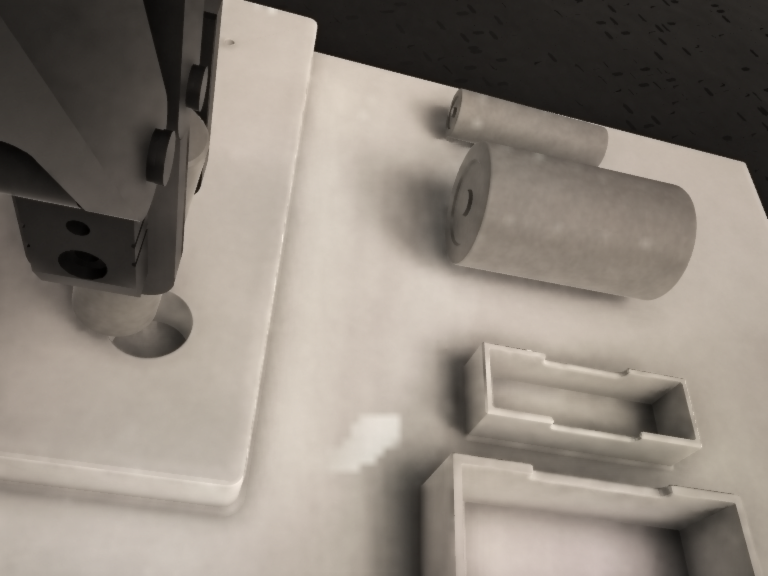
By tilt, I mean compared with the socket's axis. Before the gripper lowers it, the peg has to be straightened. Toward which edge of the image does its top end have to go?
Left

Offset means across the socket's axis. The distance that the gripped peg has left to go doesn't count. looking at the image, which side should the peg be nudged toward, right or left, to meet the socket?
right

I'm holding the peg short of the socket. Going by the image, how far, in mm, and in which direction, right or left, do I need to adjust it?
6.4 mm, right

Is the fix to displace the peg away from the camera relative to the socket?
No

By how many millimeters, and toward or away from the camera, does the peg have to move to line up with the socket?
3.4 mm toward the camera.

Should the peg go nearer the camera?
Yes
